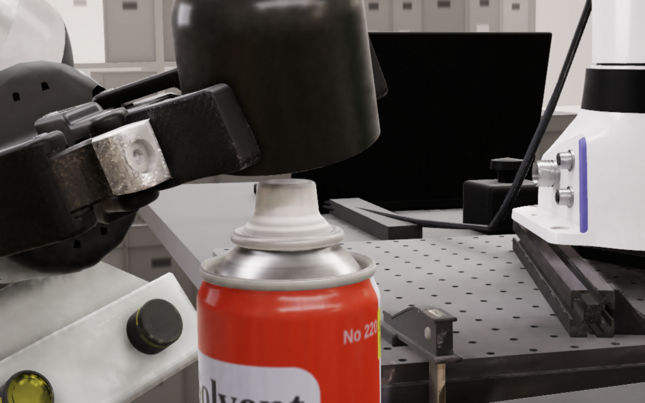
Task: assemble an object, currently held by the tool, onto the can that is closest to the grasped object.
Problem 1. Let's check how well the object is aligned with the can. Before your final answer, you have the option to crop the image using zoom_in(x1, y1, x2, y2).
zoom_in(140, 0, 430, 290)
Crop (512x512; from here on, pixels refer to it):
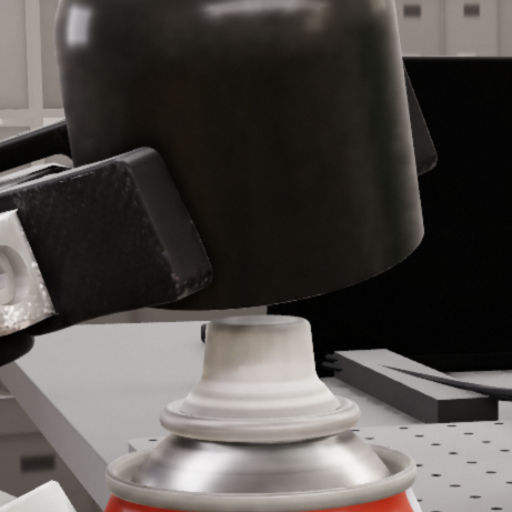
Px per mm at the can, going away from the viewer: 0.7
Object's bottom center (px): (257, 250)
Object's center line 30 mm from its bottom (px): (230, 64)
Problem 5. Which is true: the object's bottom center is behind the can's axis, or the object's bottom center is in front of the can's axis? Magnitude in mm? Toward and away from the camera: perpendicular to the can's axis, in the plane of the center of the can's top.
In front, 3.4 mm
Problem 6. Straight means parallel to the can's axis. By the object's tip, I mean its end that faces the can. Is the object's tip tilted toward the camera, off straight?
No.
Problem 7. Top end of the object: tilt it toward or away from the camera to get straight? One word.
away
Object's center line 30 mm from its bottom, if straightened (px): (254, 58)
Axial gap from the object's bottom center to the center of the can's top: 11.4 mm
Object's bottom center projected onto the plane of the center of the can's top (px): (259, 322)
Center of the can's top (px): (258, 320)
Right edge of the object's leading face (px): (423, 228)
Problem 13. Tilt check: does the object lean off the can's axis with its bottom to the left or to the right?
Right
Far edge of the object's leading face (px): (252, 202)
